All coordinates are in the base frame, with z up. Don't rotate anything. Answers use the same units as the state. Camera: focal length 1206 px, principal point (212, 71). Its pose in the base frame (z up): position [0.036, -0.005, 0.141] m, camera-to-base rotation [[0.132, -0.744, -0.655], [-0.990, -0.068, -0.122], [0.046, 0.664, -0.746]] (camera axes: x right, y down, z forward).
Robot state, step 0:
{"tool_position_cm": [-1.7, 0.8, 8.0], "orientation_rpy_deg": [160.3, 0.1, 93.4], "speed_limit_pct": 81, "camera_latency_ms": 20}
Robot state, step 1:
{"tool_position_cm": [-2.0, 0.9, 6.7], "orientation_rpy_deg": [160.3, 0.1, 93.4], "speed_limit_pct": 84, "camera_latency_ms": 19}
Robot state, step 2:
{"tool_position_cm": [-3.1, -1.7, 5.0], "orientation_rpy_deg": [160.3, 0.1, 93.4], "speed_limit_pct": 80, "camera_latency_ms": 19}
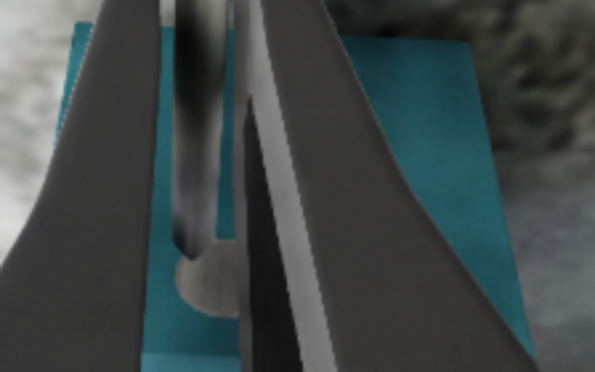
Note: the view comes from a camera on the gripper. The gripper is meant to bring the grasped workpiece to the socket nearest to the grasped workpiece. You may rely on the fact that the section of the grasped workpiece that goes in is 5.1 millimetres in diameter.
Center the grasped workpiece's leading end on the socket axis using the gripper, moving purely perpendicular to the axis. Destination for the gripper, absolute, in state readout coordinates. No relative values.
[-3.1, -2.1, 4.9]

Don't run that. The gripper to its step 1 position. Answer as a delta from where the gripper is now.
[1.1, 2.6, 1.7]
